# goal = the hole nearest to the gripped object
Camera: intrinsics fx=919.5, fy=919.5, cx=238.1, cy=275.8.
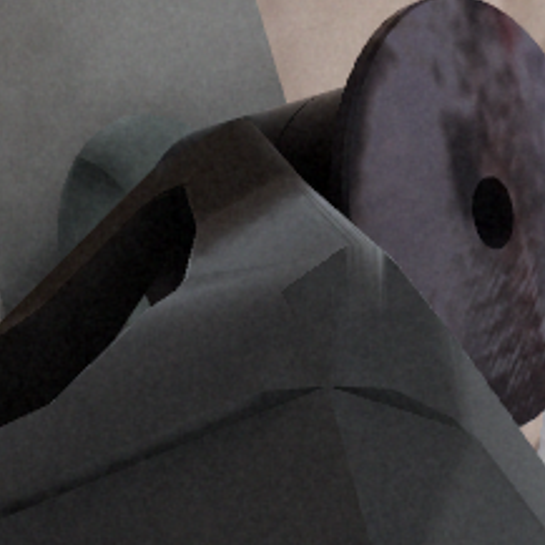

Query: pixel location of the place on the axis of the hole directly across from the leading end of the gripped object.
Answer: (199, 236)
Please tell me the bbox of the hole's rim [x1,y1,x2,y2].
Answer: [57, 113, 258, 373]
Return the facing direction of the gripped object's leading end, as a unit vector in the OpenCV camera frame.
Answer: [-0.66, 0.07, 0.74]
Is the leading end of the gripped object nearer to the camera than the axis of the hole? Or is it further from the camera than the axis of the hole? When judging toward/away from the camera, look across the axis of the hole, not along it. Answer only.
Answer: Further
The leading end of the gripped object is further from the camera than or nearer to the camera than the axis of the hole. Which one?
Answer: Further
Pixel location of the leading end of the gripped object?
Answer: (230, 249)
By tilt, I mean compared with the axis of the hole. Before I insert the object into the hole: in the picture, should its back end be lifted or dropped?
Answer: Lifted
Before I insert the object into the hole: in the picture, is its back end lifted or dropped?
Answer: Dropped
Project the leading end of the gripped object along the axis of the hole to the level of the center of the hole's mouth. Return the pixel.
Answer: (198, 254)
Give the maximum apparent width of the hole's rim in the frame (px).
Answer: 262 px
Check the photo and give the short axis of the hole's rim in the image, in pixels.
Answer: 197 px
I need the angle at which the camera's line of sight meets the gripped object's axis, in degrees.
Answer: 42 degrees
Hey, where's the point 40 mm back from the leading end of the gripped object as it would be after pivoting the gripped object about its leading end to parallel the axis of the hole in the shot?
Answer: (476, 204)
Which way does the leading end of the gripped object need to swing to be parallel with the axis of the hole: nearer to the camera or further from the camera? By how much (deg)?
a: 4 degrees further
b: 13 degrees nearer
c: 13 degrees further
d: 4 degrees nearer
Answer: d
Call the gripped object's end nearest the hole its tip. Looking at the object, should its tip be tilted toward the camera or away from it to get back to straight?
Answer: toward
